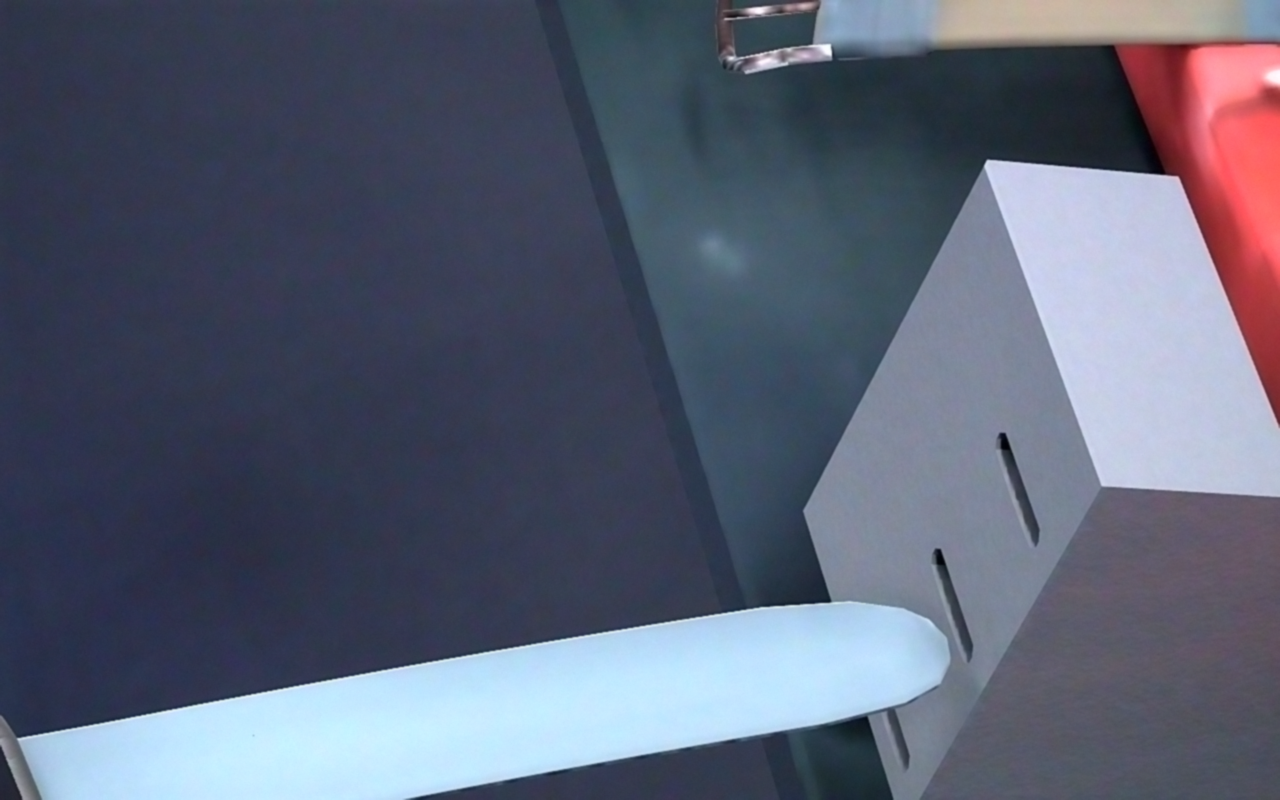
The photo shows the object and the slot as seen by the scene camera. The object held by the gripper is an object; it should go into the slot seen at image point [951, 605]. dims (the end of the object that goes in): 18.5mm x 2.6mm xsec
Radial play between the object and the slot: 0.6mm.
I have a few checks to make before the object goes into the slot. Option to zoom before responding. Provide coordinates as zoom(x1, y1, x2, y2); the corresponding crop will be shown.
zoom(520, 250, 1070, 800)
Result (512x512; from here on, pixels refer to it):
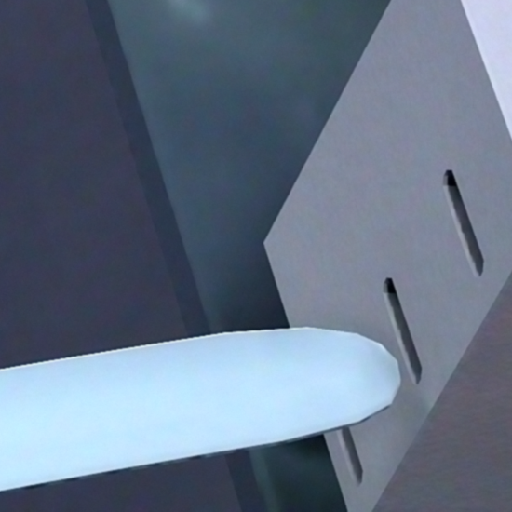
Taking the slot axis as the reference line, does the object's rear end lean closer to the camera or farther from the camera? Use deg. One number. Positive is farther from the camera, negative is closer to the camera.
-4
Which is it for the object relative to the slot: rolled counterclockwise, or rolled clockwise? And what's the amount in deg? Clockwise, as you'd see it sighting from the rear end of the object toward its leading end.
1° counterclockwise
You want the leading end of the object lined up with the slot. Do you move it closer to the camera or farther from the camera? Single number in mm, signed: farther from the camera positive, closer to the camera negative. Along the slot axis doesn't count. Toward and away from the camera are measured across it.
9
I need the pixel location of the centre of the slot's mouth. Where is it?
(401, 331)
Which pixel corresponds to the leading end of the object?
(394, 365)
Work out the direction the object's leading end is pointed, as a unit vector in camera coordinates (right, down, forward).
[0.89, -0.12, 0.45]
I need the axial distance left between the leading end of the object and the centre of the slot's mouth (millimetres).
5
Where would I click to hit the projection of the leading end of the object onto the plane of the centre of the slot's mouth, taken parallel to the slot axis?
(428, 367)
